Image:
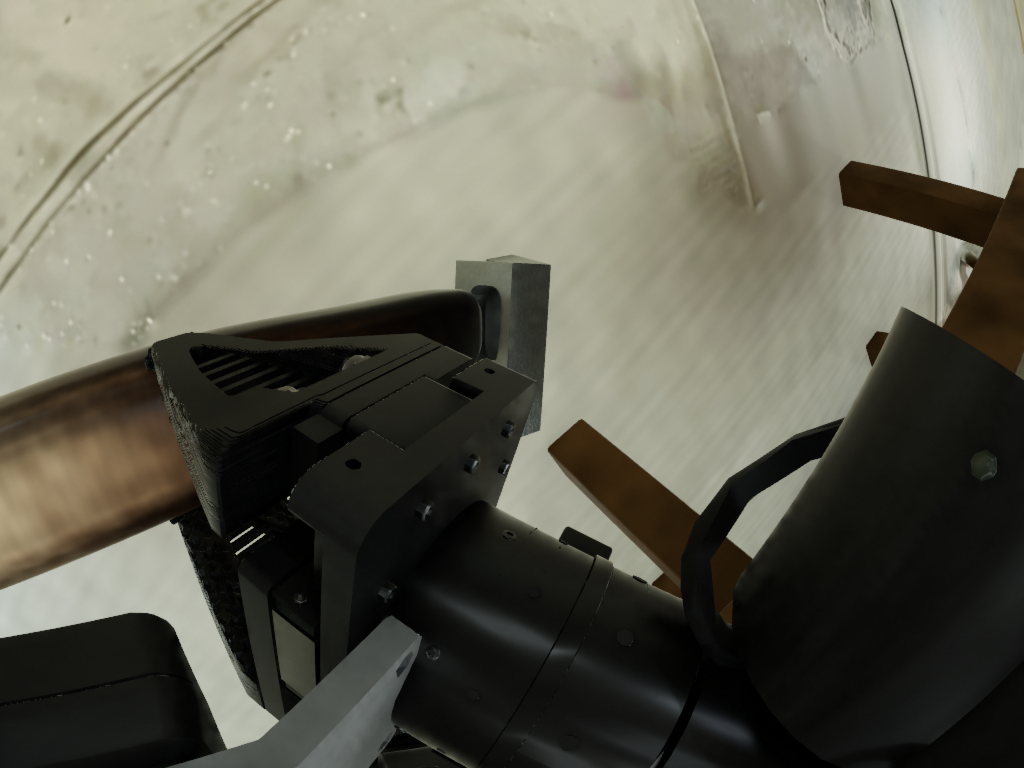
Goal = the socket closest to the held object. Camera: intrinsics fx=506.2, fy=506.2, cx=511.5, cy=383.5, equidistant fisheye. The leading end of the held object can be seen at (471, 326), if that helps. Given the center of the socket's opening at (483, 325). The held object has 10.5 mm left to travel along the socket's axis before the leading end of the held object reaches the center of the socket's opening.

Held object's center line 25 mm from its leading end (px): (438, 336)
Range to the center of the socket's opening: 26.3 cm
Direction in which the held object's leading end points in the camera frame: [0.55, -0.28, 0.79]
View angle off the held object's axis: 40°
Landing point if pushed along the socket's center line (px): (486, 324)
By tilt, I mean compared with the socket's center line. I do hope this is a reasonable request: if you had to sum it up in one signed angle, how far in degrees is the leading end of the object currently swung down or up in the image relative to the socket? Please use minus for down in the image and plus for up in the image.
+8°
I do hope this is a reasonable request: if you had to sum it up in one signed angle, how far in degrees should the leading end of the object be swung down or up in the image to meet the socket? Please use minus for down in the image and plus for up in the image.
-8°
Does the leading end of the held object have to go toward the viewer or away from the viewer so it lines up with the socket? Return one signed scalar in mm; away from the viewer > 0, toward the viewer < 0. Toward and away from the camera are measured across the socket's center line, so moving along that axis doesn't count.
2.2
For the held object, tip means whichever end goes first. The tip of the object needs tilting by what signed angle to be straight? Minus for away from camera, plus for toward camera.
+7°
